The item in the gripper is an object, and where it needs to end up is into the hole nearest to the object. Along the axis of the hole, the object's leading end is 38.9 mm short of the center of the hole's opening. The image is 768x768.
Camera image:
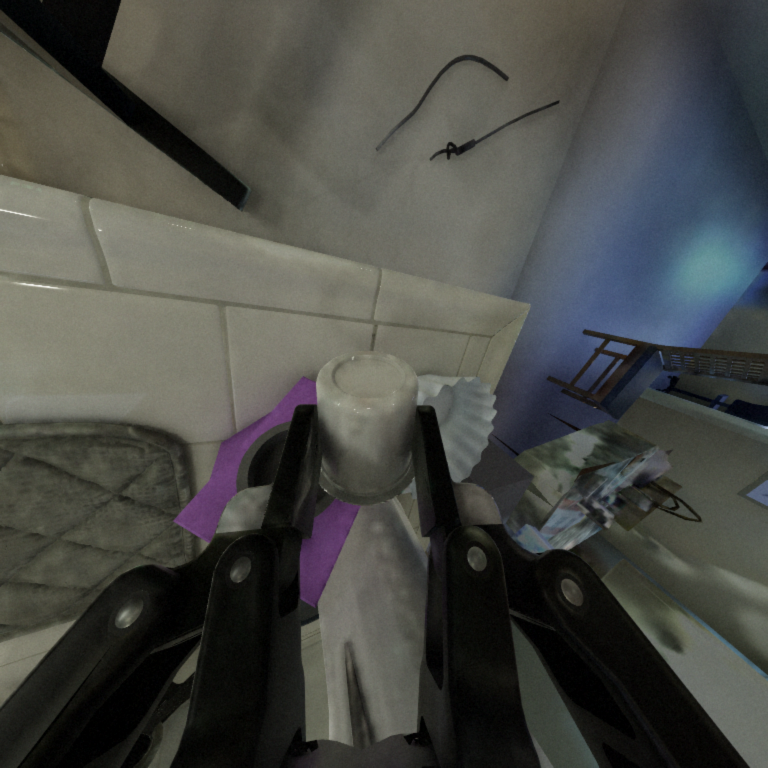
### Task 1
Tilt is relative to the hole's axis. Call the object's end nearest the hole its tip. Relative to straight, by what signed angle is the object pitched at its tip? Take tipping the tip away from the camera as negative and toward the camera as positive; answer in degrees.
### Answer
+16°
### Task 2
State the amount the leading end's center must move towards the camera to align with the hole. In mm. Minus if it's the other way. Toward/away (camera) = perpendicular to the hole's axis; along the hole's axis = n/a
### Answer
-14.5
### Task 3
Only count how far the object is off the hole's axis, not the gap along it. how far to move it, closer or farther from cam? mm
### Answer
farther, 14.5 mm
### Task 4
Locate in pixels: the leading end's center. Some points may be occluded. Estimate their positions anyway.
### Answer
(366, 451)
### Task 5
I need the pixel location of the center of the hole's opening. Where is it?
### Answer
(294, 466)
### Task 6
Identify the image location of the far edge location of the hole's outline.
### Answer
(291, 428)
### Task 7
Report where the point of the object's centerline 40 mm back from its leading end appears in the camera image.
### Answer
(368, 384)
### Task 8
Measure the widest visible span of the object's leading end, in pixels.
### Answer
107 px
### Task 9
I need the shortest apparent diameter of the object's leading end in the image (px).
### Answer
93 px
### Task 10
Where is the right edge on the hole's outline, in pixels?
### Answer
(337, 455)
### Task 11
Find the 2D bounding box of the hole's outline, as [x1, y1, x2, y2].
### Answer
[247, 427, 337, 514]
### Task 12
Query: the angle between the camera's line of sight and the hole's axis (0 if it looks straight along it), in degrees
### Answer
20 degrees
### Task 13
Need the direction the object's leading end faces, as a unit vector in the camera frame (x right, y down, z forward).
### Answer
[-0.07, 0.78, 0.62]
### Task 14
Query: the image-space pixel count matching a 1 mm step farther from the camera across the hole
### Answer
1.7
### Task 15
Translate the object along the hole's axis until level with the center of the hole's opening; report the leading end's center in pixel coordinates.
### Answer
(360, 473)
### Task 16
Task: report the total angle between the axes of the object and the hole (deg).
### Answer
16 degrees
